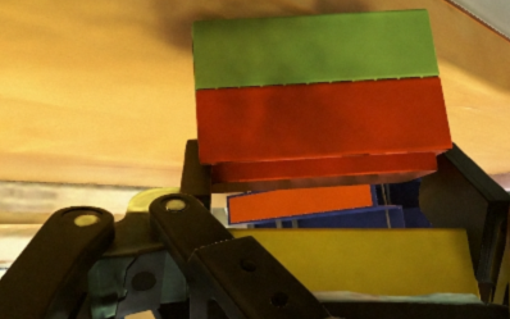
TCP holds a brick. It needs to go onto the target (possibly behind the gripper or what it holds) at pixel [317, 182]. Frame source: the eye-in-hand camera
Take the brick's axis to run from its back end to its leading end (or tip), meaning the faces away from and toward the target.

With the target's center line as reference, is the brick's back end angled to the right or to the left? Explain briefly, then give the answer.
Leading end at (323, 238)
10 mm back along its center line: (326, 277)
If it were straight, that would be at (327, 277)
The difference has a component of 1.3 px to the left
At about 3.91 px/mm, that's 1.3 / 3.91 = 0.3 mm
Its back end leans asin(0.3 / 10) = 2° that way, so its leading end points to the right
Answer: Left
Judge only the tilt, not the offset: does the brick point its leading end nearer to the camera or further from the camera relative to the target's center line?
Further
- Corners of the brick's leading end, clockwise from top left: (203, 227), (468, 228), (421, 246), (203, 246)
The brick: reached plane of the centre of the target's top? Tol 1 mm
No
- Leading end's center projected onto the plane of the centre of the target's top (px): (316, 182)
